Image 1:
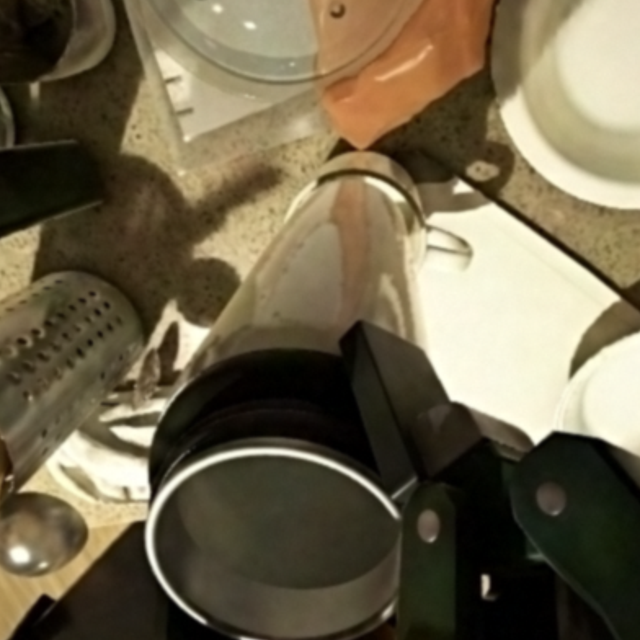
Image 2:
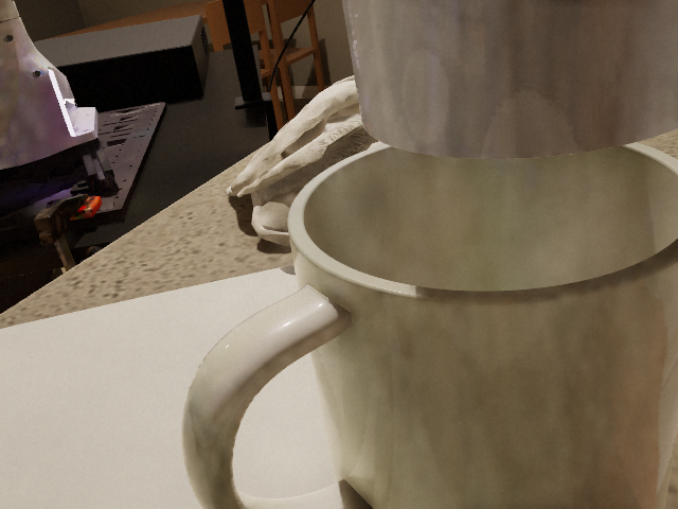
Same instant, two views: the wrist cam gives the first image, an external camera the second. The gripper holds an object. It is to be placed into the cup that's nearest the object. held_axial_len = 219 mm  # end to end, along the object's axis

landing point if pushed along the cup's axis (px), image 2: (524, 193)

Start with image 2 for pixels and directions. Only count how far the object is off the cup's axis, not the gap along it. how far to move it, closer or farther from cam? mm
farther, 2.5 mm
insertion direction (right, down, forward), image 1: [0.07, -0.34, 0.94]
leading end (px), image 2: (525, 97)
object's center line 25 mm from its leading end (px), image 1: (345, 250)

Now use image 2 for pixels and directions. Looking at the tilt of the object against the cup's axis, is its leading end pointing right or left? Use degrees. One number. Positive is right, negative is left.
1.4

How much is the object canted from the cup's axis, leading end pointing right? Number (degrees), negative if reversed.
1.4
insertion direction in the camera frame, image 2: [0.13, 0.87, 0.48]
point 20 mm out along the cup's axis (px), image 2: (482, 105)
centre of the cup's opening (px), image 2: (484, 189)
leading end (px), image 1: (348, 237)
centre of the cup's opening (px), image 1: (354, 242)
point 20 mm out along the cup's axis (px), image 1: (351, 251)
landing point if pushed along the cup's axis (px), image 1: (351, 228)

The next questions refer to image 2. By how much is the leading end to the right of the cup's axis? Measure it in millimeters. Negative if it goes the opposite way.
8.9

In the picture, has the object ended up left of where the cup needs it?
No
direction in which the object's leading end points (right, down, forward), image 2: [0.16, 0.87, 0.47]
